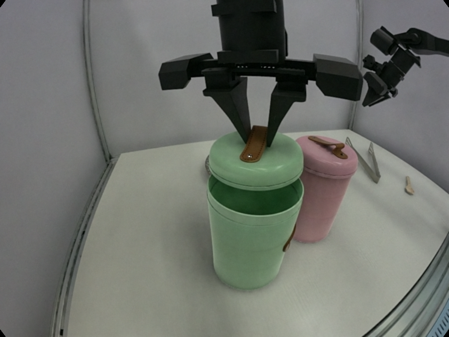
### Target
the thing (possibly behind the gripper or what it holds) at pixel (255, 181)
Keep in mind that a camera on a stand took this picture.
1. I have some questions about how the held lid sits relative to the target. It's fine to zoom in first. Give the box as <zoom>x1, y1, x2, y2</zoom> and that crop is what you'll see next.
<zoom>150, 100, 350, 300</zoom>
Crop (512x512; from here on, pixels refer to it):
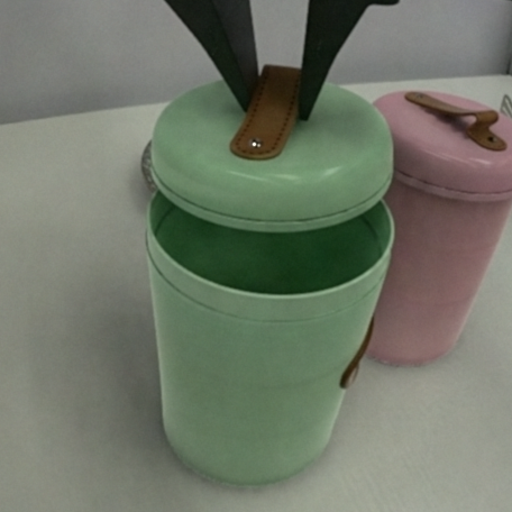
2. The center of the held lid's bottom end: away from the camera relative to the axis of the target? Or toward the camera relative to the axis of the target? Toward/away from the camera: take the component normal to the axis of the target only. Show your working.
Leading end at (271, 156), target at (271, 208)
Gap along the axis ≈ 7.0 mm
Pushed straight on, it lands at (270, 169)
Its miss has a component of 39.6 px away from the camera
Scale that way ≈ 1.19 px/mm
Offset = 39.6 / 1.19 = 33.3 mm
Final answer: away
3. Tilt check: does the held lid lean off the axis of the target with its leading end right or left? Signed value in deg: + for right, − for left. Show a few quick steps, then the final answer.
Leading end at (271, 156)
30 mm back along its center line: (273, 96)
If it were straight, that would be at (275, 95)
The difference has a component of 2.3 px left
At about 2.28 px/mm, that's 2.3 / 2.28 = 1.0 mm
Its top leans asin(1.0 / 30) = 2° that way, so its leading end points right
Final answer: +2
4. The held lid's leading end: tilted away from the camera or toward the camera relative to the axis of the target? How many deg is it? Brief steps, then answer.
If it were straight, the held lid would be seen about 62° from end-on
It's seen about 60° from end-on
Its top leans 62 - 60 = 2° toward the camera, so its leading end points away from the camera
Final answer: away, 2 degrees
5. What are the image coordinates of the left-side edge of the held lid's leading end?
(154, 151)
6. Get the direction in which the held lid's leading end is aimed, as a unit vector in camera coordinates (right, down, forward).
[0.06, 0.84, 0.54]
